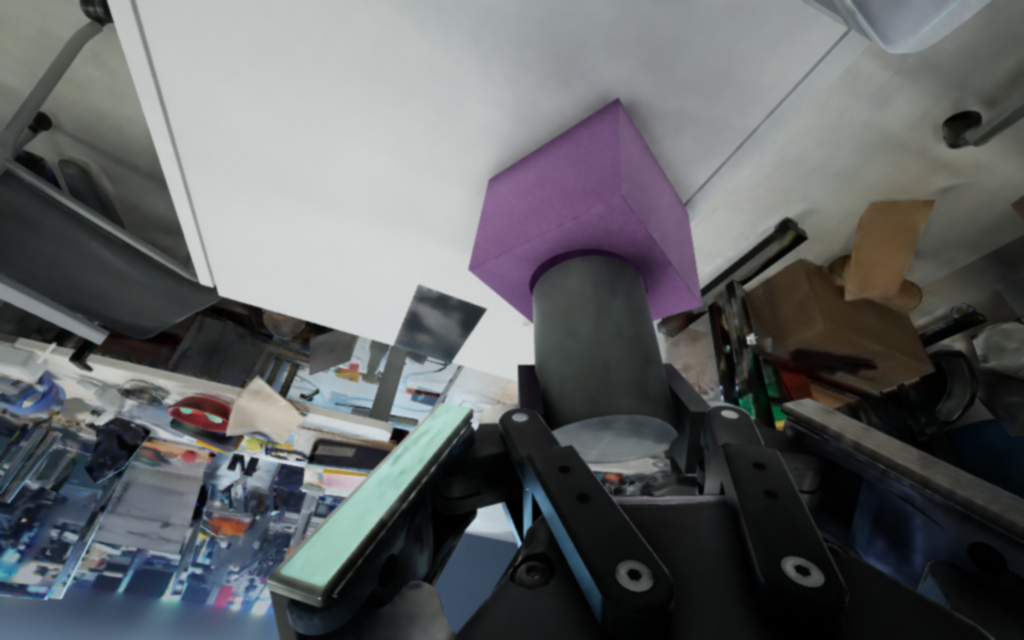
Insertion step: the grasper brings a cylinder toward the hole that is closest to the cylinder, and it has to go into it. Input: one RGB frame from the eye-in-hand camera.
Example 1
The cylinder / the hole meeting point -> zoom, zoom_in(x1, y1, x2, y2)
zoom_in(420, 170, 730, 480)
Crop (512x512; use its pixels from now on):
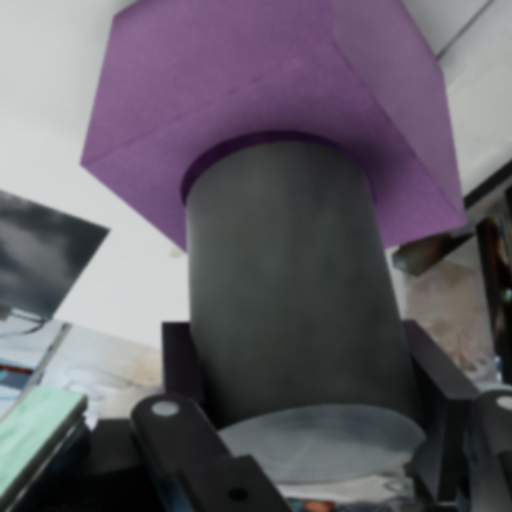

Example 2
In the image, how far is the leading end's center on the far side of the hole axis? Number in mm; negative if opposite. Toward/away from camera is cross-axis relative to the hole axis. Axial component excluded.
-3

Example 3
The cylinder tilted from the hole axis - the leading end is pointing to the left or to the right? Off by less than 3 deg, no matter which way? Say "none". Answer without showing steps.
Left

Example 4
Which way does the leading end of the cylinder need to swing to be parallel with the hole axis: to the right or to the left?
Right
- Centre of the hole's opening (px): x=276, y=198
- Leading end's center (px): x=276, y=201
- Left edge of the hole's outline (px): x=180, y=196
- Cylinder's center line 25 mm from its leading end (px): x=288, y=288
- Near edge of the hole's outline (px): x=278, y=129
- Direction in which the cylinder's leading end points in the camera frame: [-0.01, -0.81, 0.58]
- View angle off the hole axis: 51 deg
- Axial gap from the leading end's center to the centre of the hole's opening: 3 mm
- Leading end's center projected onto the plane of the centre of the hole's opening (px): x=276, y=190
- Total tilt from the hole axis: 7 deg
